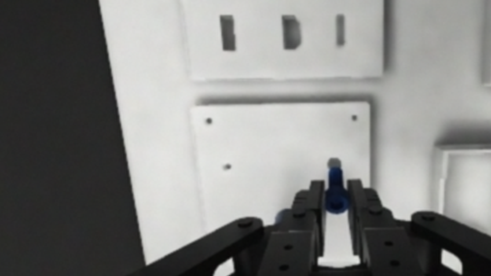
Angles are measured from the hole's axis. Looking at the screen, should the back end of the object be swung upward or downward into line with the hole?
upward
